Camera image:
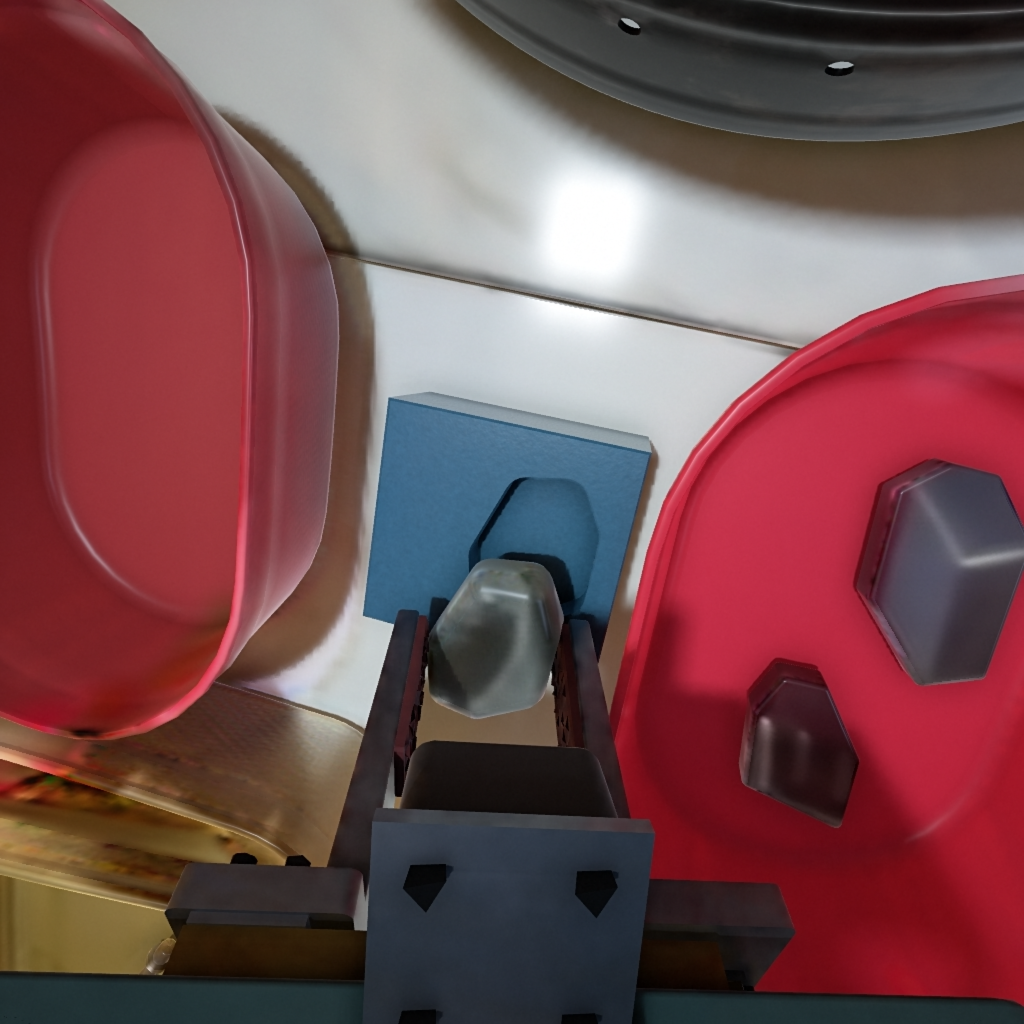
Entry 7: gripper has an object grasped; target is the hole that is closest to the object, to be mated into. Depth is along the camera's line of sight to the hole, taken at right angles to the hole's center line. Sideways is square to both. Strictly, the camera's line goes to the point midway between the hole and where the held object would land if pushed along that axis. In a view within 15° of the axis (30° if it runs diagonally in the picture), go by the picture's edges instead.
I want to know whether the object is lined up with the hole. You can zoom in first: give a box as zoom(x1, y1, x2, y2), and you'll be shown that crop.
zoom(280, 410, 710, 840)
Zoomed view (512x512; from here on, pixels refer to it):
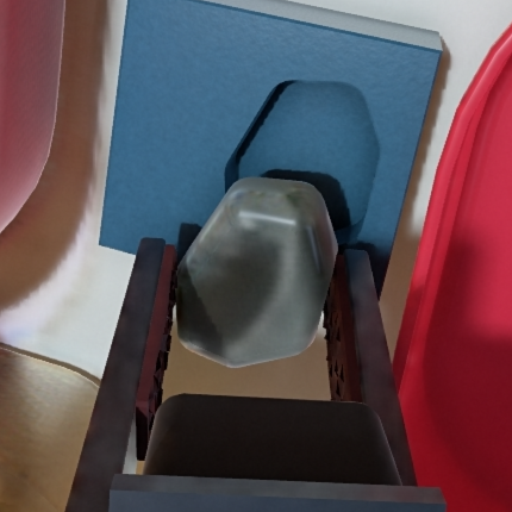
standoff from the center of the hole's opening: 4.5 mm
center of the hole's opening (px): [298, 171]
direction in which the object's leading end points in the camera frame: [0.20, -0.33, 0.92]
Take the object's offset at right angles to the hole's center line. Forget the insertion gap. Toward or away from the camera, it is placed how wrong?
Too far away from the camera
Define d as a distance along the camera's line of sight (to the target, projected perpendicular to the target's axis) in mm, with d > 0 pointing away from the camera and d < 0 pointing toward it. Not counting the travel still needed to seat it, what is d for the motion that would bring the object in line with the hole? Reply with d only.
-20.4
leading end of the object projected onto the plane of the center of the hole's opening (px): [266, 244]
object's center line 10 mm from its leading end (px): [252, 274]
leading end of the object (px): [262, 252]
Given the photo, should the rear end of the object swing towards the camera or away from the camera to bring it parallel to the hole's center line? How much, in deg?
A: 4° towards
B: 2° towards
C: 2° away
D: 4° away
A
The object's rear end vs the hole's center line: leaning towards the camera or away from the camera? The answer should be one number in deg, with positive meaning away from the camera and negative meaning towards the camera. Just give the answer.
4
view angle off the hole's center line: 21°
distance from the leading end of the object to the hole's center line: 20.4 mm
